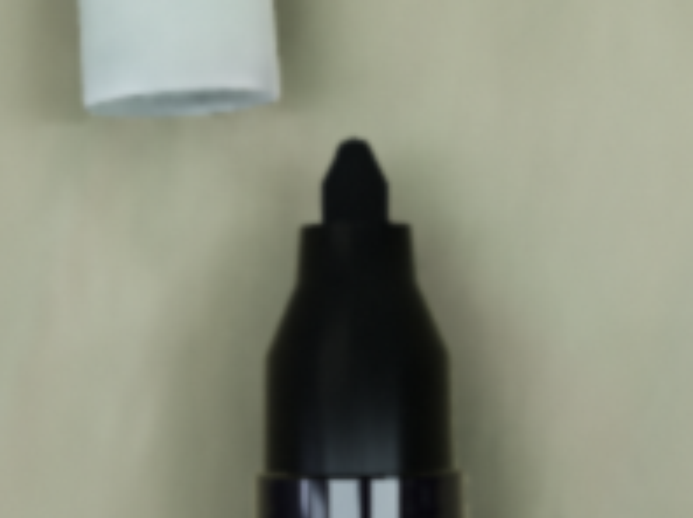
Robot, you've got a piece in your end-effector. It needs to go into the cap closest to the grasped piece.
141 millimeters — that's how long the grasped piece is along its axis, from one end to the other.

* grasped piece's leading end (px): [353, 137]
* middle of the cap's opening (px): [182, 103]
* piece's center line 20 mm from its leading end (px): [358, 422]
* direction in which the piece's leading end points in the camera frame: [-0.02, -0.98, 0.19]
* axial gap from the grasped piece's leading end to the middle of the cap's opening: 4 mm
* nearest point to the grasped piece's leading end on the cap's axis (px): [185, 154]
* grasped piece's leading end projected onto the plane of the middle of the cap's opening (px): [349, 84]
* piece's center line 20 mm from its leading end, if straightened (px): [376, 421]
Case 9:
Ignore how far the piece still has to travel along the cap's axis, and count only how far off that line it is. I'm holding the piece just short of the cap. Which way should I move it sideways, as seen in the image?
Left.
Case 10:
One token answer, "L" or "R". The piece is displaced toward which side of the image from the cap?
R
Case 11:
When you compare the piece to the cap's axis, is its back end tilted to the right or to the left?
left
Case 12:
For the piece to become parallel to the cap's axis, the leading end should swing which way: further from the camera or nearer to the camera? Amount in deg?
nearer, 1 deg
